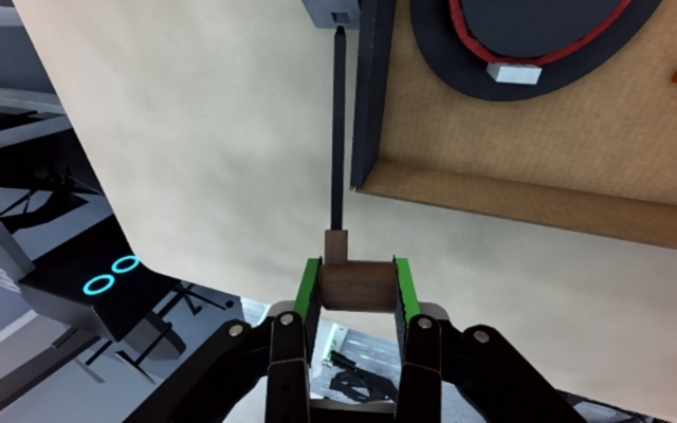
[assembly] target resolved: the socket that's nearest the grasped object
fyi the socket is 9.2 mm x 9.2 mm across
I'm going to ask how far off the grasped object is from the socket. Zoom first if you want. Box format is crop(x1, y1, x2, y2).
crop(300, 0, 410, 110)
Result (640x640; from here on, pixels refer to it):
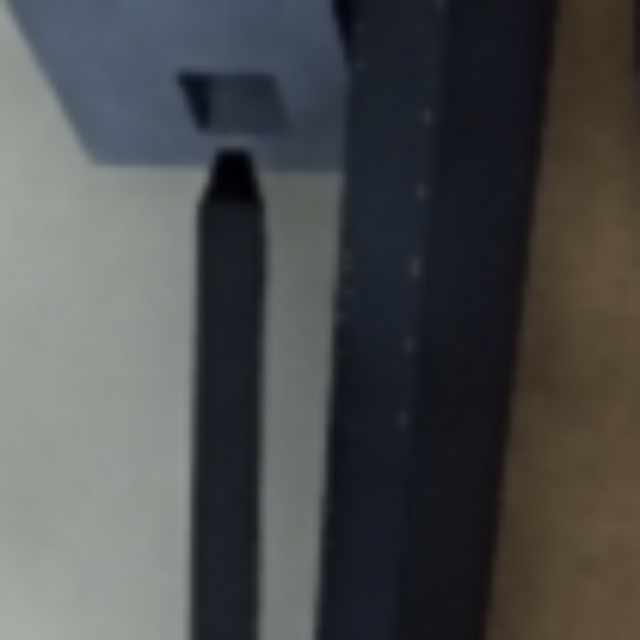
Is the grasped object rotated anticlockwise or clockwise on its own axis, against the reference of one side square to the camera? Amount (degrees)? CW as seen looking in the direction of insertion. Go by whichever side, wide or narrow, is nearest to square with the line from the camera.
Unclear from this view: probably between 12° clockwise and 25° anticlockwise. I'd look again from closer, or from another side.
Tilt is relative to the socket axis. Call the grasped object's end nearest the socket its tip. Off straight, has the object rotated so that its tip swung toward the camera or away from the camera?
Away from the camera
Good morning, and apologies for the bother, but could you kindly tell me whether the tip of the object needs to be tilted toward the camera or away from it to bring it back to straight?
Toward
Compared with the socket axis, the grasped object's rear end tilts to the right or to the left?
Right
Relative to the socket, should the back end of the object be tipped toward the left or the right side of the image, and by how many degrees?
Toward the left side, 8 degrees
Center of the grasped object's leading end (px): (234, 157)
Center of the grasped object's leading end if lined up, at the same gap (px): (224, 171)
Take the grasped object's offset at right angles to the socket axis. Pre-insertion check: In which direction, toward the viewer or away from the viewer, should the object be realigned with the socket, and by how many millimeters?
Away from the viewer, 3 mm
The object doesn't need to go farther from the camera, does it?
Yes, it does.
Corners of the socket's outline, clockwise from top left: (173, 71), (273, 73), (294, 137), (200, 134)
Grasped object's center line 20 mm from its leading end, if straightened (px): (195, 384)
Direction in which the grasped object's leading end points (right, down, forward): [0.02, -1.00, 0.01]
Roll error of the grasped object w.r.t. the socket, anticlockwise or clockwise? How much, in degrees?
Hard to tell from this view: probably between 39° clockwise and 2° clockwise. A closer look or another angle would help.
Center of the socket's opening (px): (235, 104)
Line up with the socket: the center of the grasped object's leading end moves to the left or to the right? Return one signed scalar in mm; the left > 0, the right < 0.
1
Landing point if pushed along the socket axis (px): (245, 89)
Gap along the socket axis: 6 mm
